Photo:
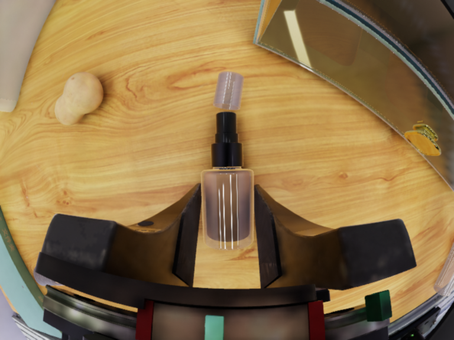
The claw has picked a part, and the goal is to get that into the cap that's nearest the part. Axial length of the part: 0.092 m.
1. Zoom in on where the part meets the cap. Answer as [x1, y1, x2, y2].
[160, 100, 270, 210]
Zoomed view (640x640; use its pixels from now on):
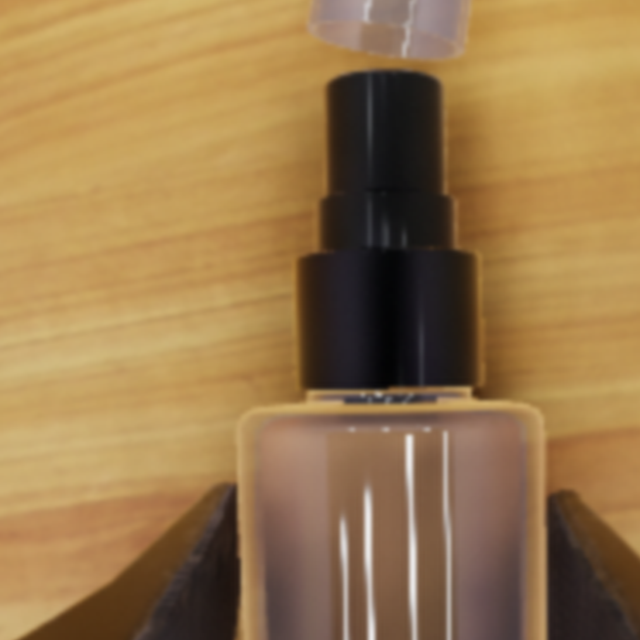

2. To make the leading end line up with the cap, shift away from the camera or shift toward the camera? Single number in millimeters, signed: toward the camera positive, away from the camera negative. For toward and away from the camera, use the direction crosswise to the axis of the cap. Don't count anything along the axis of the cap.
0

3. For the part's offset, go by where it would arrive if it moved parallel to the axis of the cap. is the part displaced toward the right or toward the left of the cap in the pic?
toward the right

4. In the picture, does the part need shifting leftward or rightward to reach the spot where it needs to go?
It needs shifting leftward.

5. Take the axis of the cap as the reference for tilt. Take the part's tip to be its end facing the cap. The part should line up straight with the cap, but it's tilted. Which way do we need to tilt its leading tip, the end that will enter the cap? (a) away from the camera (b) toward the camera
b

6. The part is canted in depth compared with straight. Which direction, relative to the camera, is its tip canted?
Away from the camera
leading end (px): [383, 82]
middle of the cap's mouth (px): [385, 40]
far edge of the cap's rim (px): [383, 54]
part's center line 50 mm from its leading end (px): [391, 491]
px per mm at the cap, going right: 8.2
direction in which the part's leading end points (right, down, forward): [-0.02, -1.00, -0.03]
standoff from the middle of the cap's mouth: 5 mm
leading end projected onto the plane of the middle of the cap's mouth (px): [390, 42]
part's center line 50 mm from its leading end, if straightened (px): [322, 482]
